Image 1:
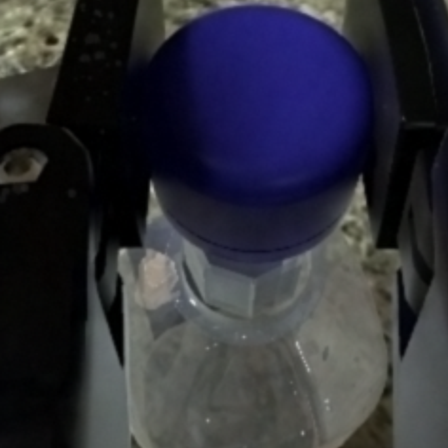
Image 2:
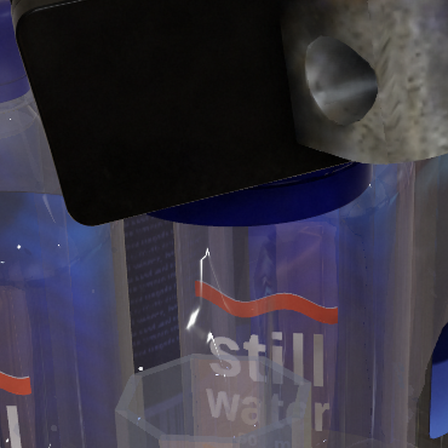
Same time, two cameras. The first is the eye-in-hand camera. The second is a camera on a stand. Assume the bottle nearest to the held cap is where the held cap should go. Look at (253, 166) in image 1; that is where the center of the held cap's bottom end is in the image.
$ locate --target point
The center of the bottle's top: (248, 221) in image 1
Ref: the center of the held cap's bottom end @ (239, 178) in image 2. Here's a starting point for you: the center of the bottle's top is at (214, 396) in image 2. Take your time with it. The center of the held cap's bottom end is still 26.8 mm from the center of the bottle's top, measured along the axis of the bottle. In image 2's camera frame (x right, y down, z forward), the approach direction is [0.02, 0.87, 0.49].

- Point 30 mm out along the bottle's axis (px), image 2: (204, 152)
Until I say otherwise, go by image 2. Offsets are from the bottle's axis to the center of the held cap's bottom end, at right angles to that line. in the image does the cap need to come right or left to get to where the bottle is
left
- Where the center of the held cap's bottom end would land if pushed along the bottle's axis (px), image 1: (247, 241)
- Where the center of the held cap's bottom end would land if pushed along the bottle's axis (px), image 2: (246, 393)
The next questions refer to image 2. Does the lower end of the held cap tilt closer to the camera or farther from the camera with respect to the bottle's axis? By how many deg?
Farther, 1°
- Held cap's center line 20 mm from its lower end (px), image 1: (258, 84)
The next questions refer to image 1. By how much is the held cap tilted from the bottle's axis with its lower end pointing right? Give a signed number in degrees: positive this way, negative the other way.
1
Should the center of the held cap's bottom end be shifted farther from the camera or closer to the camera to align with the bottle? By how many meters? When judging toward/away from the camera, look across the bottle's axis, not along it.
Farther, 0.0038 m
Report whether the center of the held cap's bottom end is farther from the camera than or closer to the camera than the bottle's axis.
Closer
